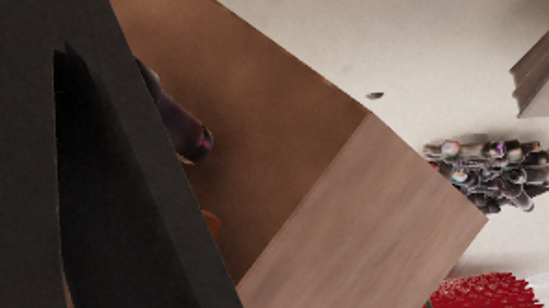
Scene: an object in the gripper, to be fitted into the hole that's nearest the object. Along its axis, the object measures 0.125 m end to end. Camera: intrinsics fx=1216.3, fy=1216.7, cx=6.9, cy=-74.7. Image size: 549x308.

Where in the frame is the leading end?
(198, 147)
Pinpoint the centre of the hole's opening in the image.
(183, 237)
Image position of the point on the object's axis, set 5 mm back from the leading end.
(171, 125)
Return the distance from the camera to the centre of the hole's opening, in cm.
11.2 cm
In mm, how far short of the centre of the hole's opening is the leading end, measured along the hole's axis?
1.5 mm
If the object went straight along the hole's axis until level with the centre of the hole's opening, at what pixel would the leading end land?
(204, 151)
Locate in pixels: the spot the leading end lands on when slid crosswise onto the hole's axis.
(177, 235)
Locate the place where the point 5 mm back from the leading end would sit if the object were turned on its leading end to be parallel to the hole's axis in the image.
(176, 135)
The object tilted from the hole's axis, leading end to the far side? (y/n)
no
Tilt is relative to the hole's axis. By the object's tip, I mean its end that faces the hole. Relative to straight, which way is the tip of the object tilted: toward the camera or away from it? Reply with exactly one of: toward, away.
toward
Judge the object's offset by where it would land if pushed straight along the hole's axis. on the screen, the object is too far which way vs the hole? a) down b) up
b
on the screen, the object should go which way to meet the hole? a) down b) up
a
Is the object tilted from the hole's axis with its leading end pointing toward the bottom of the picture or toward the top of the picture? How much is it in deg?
down, 6°
